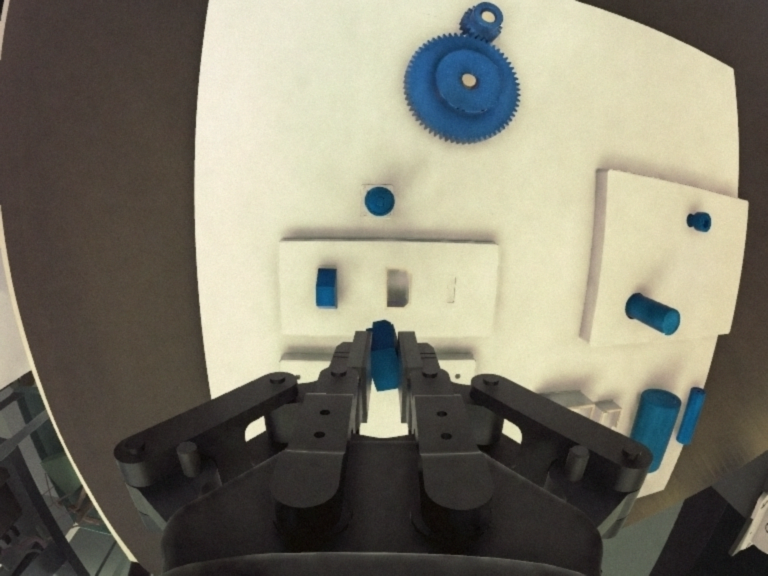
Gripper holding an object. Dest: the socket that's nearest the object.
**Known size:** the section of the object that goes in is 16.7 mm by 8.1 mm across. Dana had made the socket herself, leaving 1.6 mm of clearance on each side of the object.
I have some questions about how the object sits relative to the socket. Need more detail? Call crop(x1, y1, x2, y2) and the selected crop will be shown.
crop(300, 240, 480, 420)
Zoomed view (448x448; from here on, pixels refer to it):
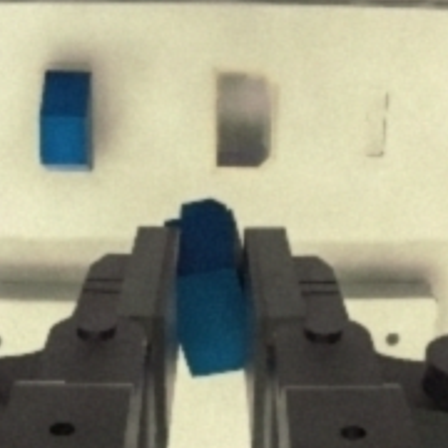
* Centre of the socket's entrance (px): (244, 120)
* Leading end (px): (212, 237)
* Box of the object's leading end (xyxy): [181, 197, 240, 276]
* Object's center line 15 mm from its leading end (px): (212, 286)
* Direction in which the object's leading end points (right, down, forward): [0.01, -0.45, 0.89]
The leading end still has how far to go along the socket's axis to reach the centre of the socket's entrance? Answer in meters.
Can't tell exactly from nearly end-on: about 0.0190 to 0.0400 m. A side view would help.
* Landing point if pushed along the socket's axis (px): (203, 189)
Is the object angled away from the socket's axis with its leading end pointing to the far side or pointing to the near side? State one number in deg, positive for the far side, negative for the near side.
-12
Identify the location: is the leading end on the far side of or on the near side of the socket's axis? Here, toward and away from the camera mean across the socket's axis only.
Far side
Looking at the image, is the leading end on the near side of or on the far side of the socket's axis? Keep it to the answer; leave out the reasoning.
Far side
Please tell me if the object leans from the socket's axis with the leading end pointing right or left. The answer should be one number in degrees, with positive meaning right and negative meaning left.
7
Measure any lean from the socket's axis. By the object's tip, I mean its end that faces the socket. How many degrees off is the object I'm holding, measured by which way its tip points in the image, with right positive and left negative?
7°
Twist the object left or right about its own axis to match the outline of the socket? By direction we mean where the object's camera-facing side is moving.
Right
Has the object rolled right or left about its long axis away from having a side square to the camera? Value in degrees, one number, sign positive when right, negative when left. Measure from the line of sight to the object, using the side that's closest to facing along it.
-13
